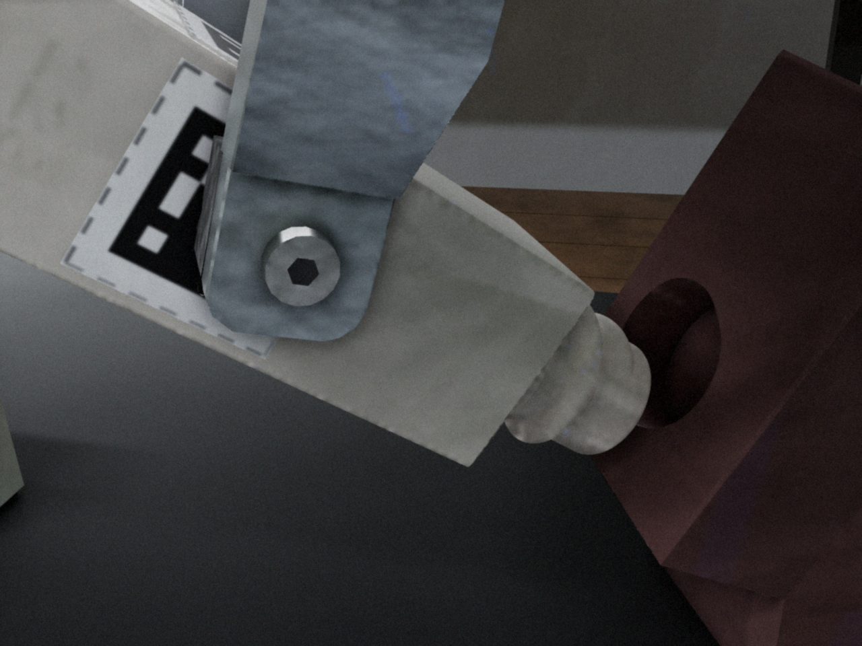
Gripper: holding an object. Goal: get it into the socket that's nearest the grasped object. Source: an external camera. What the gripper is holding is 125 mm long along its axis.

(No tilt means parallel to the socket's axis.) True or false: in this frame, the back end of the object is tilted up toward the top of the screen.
True
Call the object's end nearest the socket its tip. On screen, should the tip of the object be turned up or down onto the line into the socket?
up
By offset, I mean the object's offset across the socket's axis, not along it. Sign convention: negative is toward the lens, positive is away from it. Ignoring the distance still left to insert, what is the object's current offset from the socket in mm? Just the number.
5
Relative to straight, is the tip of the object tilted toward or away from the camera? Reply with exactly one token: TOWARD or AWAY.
AWAY
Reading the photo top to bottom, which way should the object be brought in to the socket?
Toward the top
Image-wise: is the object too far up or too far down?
Too far down
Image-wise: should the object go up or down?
Up
